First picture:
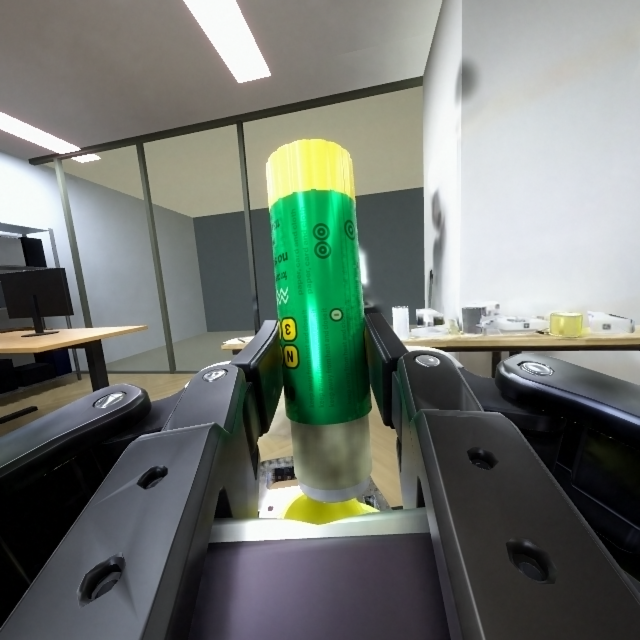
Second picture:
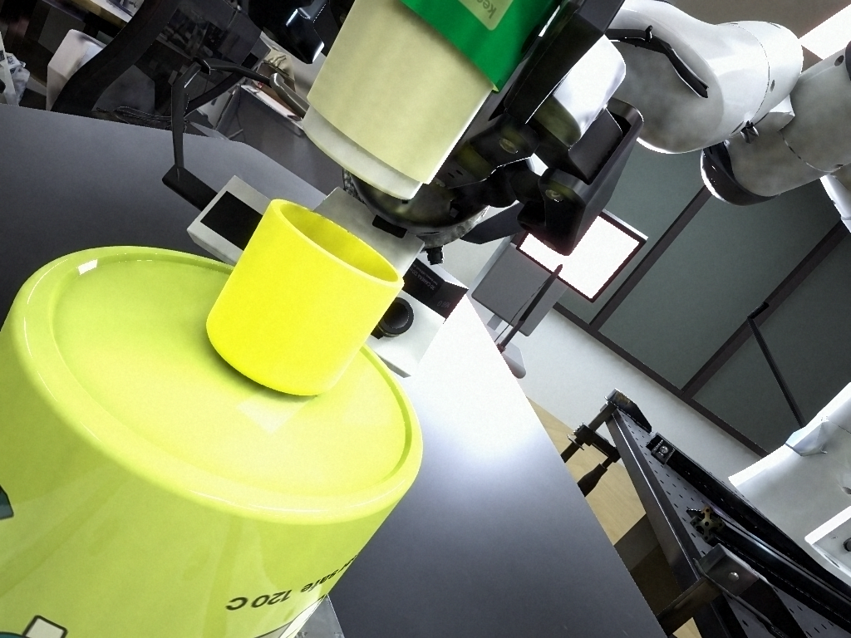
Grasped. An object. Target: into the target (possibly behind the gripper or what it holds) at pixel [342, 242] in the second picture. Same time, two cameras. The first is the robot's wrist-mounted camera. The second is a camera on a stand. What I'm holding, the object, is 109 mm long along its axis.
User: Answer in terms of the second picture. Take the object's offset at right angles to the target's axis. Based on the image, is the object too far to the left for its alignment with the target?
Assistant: Yes

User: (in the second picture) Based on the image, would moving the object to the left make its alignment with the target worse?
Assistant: Yes

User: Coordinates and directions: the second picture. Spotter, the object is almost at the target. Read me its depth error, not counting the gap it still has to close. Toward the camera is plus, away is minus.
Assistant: -0.7 mm

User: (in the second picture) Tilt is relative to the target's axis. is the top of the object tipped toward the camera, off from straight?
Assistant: yes

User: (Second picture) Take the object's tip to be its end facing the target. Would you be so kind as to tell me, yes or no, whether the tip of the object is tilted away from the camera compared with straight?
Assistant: Yes
